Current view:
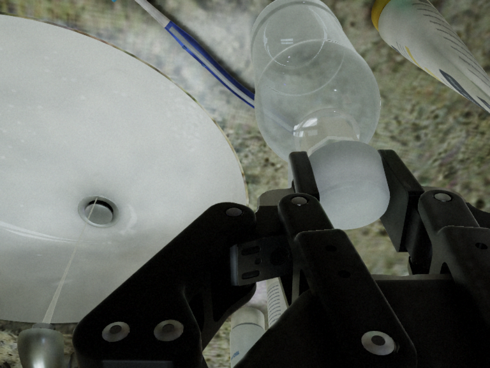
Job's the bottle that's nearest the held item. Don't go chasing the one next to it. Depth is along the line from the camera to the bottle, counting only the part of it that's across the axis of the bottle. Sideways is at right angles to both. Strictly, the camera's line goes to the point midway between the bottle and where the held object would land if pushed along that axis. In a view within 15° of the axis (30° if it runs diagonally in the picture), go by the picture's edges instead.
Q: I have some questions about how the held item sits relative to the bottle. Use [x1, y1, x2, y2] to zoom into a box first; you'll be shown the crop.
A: [260, 70, 400, 210]
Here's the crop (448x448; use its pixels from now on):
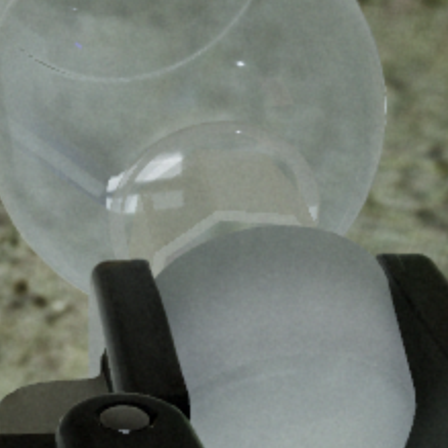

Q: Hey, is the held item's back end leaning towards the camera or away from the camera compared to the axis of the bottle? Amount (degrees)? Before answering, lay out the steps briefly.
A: If it were straight, the held item would be seen about 35° from end-on
It's seen about 49° from end-on
Its back end leans 49 - 35 = 14° away from the camera, so its leading end points towards the camera
So: away, 14 degrees

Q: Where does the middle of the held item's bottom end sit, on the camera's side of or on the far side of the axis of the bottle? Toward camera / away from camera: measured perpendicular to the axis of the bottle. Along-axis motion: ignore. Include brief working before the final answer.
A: Leading end at (260, 312), bottle at (237, 291)
Gap along the axis ≈ 10.0 mm
Pushed straight on, it lands at (246, 267)
Its miss has a component of 19.5 px towards the camera
Scale that way ≈ 6.78 px/mm
Offset = 19.5 / 6.78 = 2.9 mm
So: camera's side

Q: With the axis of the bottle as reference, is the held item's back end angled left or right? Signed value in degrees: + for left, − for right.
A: 5
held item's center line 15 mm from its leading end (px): (280, 414)
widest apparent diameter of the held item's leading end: 256 px
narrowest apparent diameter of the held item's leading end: 162 px
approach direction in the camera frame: [0.00, -0.58, 0.82]
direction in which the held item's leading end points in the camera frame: [0.00, -0.77, 0.64]
